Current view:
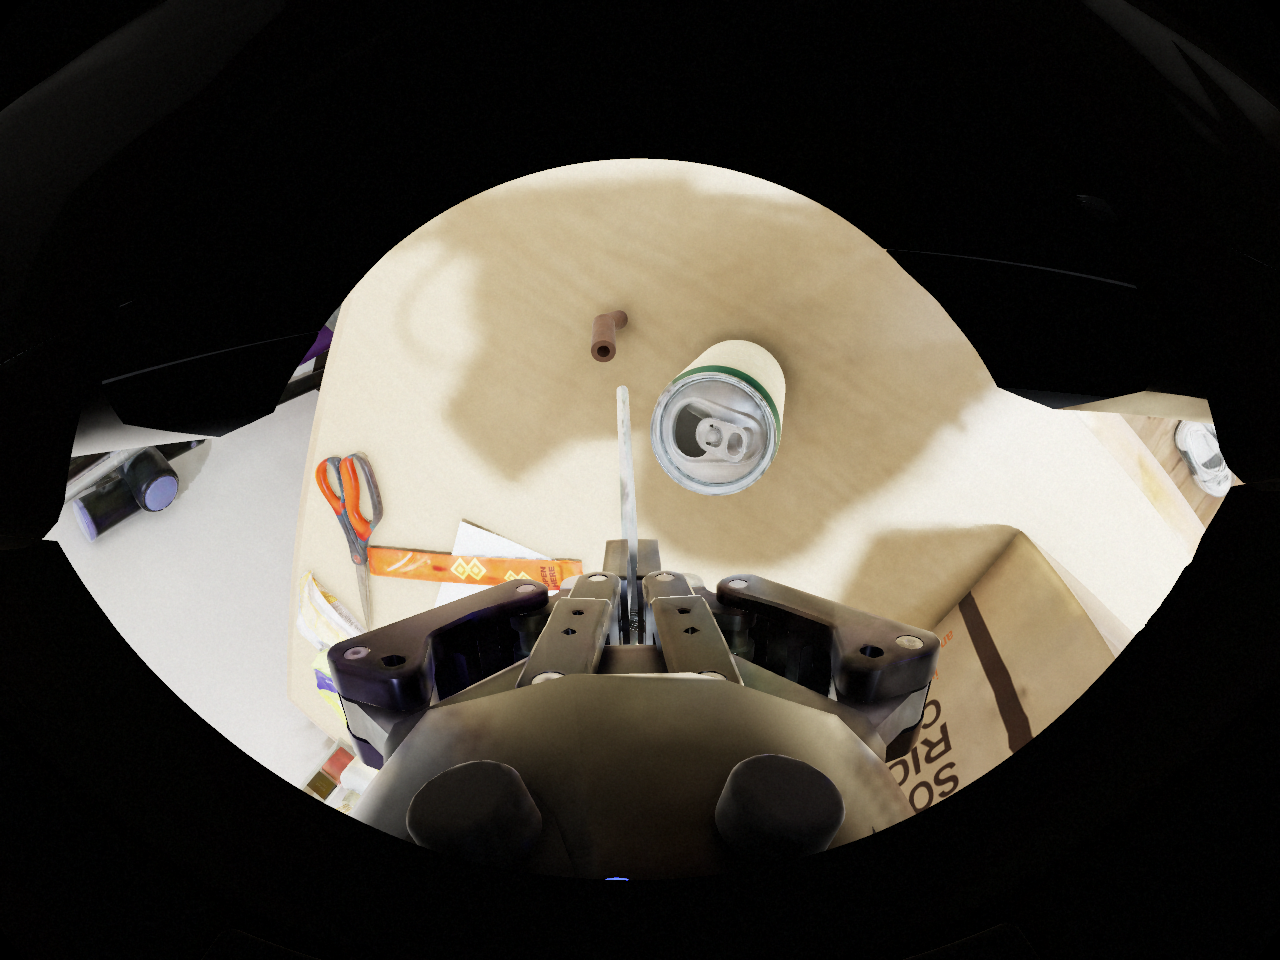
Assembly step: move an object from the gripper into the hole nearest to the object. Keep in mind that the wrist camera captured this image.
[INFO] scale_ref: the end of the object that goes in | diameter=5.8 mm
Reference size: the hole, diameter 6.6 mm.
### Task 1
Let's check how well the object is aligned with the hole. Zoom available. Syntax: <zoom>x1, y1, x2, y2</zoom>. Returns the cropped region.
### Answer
<zoom>560, 330, 690, 460</zoom>
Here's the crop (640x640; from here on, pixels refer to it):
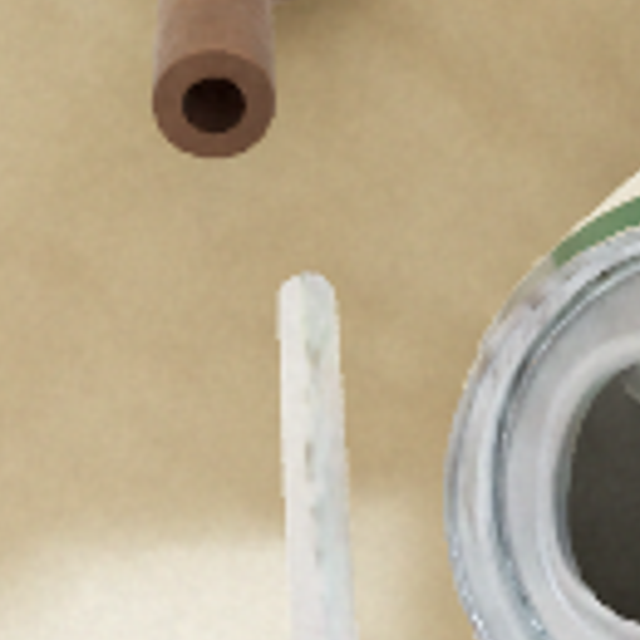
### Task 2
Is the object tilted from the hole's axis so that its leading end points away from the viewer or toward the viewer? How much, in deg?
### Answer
toward, 0.3°
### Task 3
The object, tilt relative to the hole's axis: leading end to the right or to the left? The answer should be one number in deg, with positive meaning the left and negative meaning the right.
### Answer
-0.4
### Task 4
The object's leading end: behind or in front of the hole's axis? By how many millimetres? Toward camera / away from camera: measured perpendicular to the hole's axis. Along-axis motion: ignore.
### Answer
behind, 15.9 mm
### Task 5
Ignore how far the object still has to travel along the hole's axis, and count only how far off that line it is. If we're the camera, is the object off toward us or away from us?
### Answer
away from us
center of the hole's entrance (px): (214, 105)
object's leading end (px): (307, 297)
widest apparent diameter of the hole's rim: 64 px
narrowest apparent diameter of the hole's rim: 56 px
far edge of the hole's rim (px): (215, 133)
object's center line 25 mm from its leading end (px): (312, 430)
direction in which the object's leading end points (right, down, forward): [-0.05, -0.64, 0.77]
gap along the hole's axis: 13.6 mm
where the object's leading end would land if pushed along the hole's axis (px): (303, 234)
